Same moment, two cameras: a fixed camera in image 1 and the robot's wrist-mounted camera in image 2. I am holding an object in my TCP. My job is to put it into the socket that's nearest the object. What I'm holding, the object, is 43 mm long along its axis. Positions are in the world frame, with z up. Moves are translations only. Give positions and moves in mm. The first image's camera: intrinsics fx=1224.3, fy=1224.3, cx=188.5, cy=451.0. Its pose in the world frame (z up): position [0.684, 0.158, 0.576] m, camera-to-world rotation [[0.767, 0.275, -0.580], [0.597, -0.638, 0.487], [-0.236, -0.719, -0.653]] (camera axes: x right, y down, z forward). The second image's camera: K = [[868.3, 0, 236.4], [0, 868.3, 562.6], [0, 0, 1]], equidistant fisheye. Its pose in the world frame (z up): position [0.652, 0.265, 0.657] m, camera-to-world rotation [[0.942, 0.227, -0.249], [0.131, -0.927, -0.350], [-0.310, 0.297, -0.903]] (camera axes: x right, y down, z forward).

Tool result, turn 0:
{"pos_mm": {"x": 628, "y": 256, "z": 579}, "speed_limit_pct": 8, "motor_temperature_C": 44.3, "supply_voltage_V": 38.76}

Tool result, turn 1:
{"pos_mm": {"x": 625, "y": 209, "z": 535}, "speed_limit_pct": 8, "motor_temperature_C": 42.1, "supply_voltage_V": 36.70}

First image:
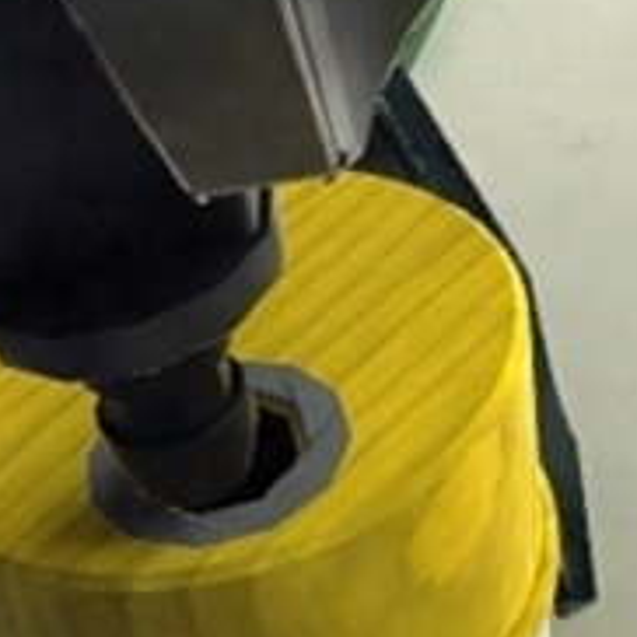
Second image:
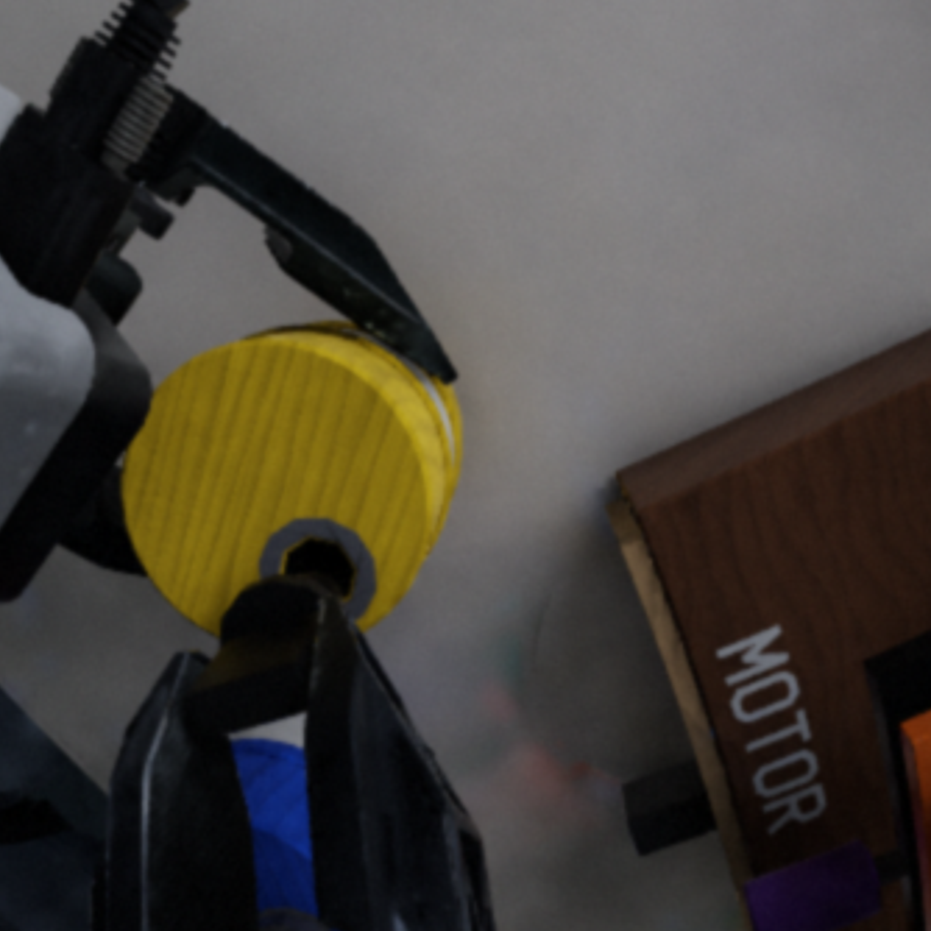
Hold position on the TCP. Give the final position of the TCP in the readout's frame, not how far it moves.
{"x": 625, "y": 209, "z": 535}

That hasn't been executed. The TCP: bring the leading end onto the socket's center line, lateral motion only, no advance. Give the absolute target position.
{"x": 624, "y": 213, "z": 535}

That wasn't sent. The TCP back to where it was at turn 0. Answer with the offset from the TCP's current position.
{"x": 3, "y": 47, "z": 44}
